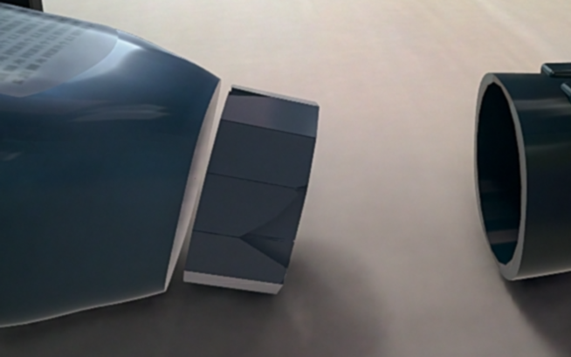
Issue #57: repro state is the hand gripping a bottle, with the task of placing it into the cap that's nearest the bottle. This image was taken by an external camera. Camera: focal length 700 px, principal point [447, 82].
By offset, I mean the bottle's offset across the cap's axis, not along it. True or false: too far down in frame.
True

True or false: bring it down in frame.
False

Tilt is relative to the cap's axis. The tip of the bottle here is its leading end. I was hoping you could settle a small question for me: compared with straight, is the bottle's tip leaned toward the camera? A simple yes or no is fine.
No

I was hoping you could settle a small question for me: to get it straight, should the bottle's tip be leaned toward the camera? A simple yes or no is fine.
Yes

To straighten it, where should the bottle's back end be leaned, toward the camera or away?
It should be leaned away from the camera.

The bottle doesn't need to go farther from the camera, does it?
No, it doesn't.

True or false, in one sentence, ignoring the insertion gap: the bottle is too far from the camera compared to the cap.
True, it is too far from the camera.

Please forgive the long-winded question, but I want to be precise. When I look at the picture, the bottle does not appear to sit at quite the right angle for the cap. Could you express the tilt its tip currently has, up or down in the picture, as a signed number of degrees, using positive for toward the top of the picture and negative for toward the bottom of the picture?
-13.8°
